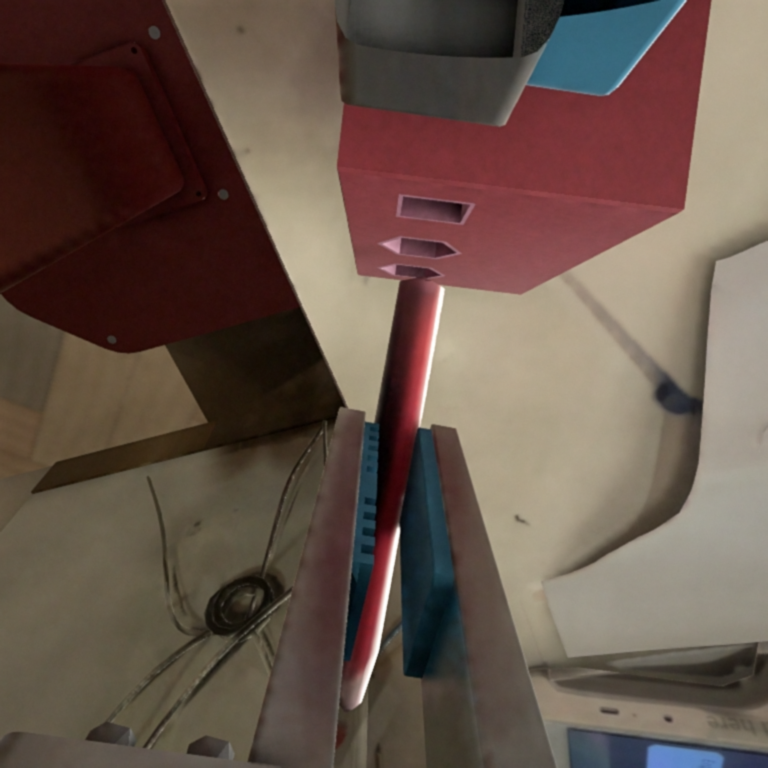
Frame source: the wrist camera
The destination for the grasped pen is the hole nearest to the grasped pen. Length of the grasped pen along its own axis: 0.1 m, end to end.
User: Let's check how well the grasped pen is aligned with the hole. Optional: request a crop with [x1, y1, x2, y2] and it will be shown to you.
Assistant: [260, 170, 510, 420]
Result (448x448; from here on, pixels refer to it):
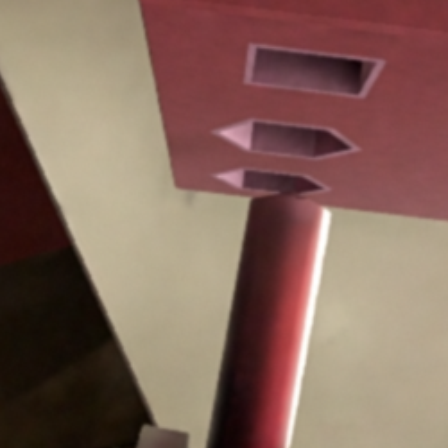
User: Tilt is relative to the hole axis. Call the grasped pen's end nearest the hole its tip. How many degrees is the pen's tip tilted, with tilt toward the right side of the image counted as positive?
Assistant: 3°
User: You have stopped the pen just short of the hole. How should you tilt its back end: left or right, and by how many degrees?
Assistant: Right, 3°
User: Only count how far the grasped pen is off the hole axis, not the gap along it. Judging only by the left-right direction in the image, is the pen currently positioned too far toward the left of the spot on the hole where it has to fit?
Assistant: No
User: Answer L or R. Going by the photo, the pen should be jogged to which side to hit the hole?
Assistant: L
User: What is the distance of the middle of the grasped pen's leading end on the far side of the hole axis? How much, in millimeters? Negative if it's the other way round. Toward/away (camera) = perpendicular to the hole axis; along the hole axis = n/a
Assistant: 6.0
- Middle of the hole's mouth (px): (286, 140)
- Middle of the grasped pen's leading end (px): (293, 190)
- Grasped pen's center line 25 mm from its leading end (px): (258, 383)
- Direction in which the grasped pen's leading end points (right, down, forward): [0.18, -0.98, 0.02]
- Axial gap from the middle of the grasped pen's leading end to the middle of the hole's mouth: 4.8 mm
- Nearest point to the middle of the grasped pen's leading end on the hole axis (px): (281, 180)
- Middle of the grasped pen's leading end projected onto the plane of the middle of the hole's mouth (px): (297, 153)
